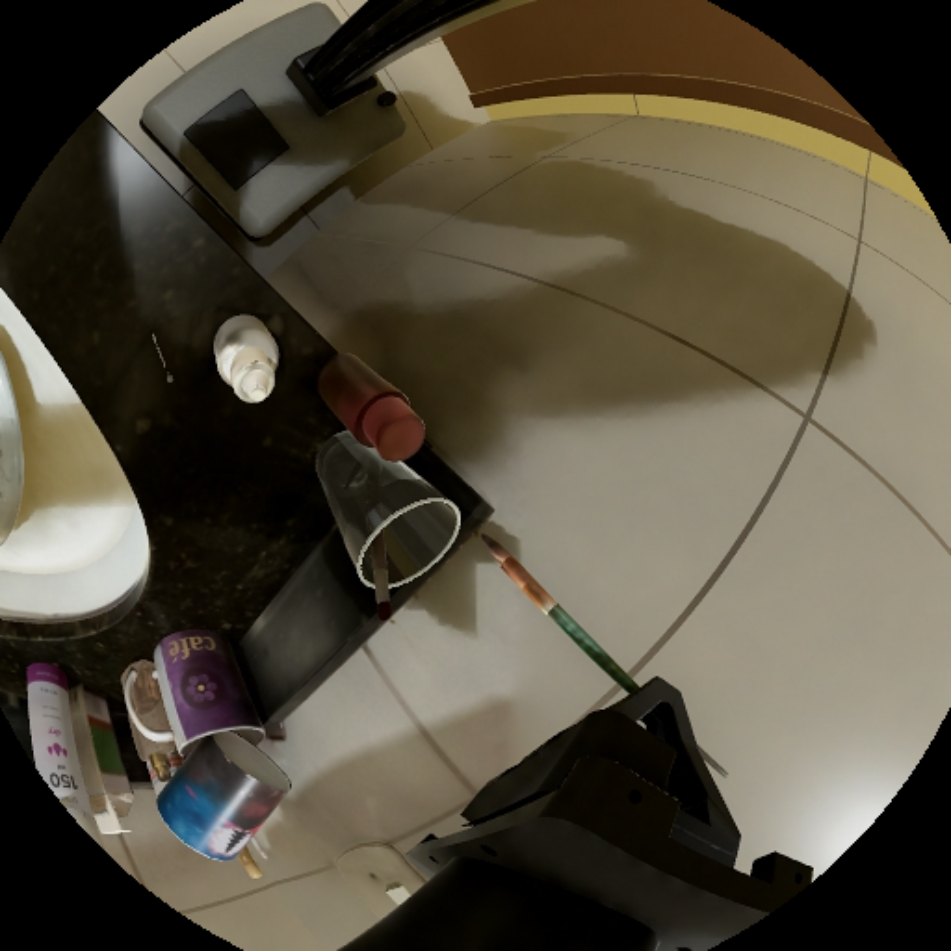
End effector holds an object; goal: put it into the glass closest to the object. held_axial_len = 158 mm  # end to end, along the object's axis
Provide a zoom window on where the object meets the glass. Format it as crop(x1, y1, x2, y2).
crop(290, 340, 620, 670)
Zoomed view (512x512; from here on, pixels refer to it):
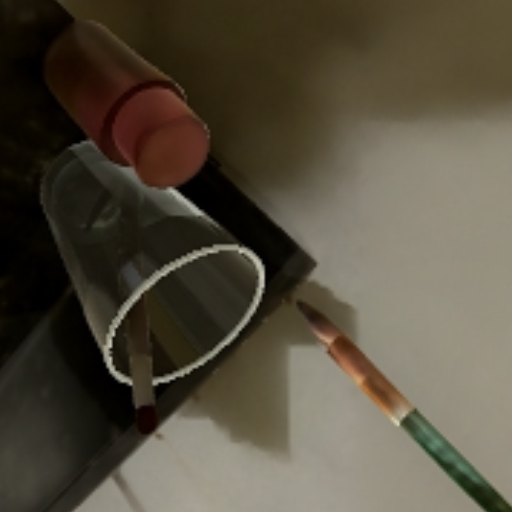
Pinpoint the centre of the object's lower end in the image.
(299, 302)
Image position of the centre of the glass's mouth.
(189, 321)
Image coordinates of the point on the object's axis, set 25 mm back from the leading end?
(349, 354)
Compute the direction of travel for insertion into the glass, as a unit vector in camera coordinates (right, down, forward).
[-0.62, -0.57, 0.54]
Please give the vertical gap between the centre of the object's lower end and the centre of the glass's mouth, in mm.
29.4 mm
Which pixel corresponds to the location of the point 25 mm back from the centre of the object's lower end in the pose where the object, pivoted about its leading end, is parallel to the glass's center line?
(352, 355)
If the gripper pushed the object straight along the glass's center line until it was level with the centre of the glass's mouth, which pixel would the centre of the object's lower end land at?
(244, 246)
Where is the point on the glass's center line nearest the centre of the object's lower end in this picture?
(237, 380)
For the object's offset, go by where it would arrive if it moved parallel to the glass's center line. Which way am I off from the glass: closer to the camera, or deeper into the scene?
Closer to the camera.
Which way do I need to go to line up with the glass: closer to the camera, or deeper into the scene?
Deeper into the scene.
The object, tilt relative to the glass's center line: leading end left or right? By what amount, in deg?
right, 1.4°
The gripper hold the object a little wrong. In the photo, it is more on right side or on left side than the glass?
Right side
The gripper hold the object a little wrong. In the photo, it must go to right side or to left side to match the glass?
Left side
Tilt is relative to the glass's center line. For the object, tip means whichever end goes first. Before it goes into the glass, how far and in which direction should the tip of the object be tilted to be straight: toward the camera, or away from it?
5.1° toward the camera
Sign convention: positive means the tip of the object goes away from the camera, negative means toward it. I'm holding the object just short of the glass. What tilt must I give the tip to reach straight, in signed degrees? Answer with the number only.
-5.1
